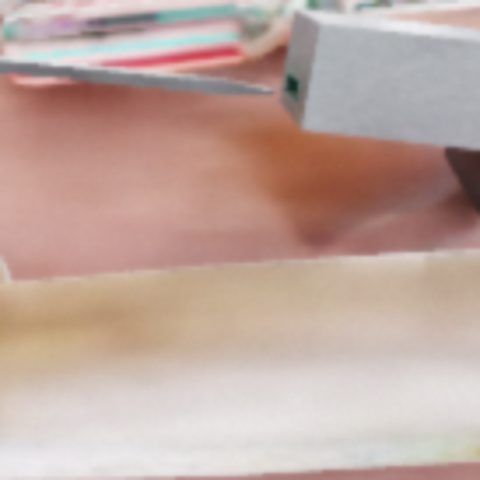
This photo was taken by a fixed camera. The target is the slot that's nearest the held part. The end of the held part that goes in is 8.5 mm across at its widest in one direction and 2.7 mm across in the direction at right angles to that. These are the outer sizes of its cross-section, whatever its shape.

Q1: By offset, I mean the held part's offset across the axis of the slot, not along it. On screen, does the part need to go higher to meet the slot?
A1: Yes
